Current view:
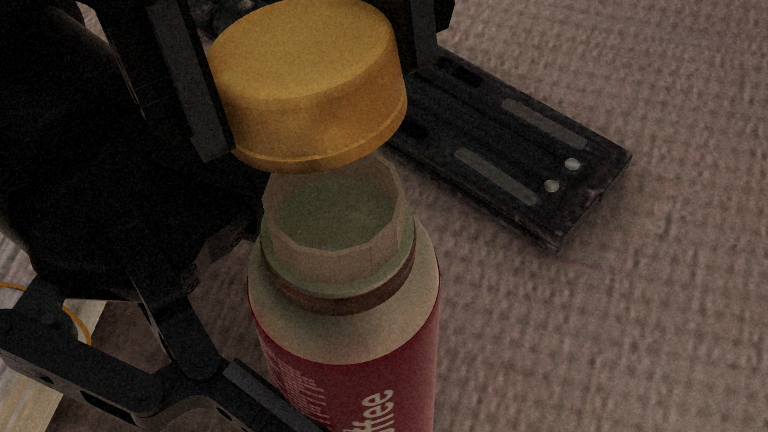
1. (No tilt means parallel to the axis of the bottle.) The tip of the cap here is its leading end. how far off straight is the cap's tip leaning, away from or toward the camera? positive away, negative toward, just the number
-14°
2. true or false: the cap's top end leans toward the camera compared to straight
false
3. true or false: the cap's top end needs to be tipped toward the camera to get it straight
true
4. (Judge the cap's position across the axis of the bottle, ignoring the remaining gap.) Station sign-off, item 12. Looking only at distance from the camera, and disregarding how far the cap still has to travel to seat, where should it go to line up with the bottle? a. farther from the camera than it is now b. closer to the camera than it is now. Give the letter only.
b
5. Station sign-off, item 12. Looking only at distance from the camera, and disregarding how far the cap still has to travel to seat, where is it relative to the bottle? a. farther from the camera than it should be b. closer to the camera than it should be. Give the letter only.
a
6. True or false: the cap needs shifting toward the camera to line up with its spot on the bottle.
True
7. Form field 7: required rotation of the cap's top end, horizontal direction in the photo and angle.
Right, 6°
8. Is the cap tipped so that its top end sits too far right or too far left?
left
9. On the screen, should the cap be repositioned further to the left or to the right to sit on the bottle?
It should be repositioned further to the right.
